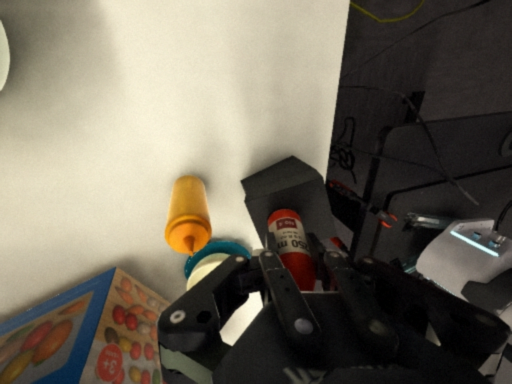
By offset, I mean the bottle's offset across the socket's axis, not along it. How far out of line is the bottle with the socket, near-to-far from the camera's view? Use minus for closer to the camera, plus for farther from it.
-5.6 mm
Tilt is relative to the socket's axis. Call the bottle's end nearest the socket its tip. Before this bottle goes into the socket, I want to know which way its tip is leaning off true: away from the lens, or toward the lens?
Toward the lens
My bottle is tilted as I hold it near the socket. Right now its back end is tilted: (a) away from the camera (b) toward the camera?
a
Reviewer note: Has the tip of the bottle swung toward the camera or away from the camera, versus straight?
The tip has swung 12° toward the camera.
